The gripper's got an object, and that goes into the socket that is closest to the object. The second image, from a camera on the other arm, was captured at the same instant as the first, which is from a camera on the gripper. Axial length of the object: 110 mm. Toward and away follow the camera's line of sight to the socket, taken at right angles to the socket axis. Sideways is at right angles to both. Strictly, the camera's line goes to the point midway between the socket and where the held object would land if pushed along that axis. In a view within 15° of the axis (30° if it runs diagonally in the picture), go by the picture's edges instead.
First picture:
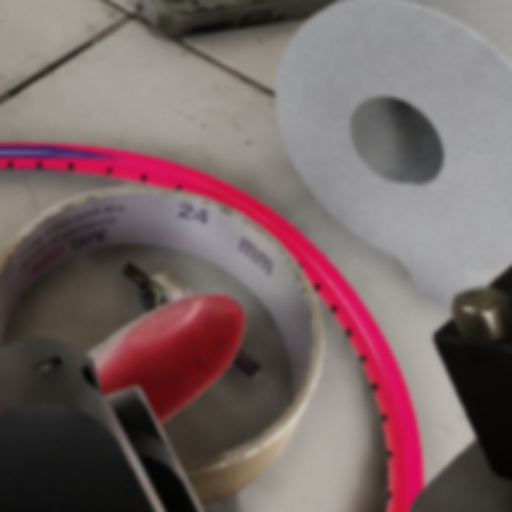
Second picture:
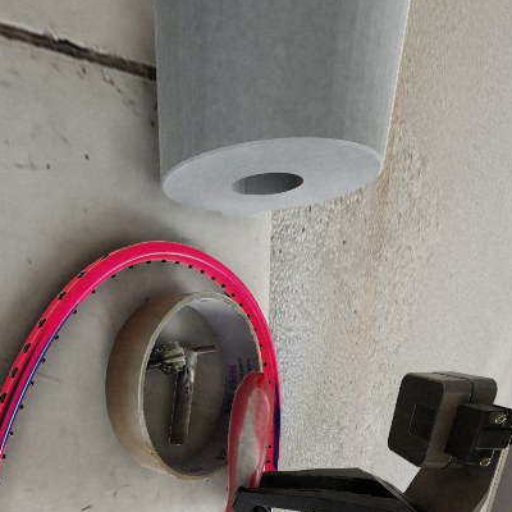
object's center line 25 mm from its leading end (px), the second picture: (250,425)
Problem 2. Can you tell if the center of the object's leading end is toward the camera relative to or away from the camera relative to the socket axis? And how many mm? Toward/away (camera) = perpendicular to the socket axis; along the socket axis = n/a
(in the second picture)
9.4 mm away
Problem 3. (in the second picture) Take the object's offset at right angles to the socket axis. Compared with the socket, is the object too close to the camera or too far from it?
Too far
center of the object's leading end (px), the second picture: (256,371)
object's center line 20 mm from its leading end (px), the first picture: (169,355)
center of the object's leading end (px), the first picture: (236,307)
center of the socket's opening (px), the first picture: (394,142)
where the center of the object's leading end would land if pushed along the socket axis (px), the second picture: (267,192)
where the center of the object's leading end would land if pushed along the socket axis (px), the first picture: (414,174)
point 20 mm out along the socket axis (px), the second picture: (262,251)
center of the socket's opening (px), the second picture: (266,184)
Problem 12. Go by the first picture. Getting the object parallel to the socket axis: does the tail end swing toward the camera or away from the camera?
toward
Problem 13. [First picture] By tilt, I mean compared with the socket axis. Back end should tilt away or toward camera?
toward
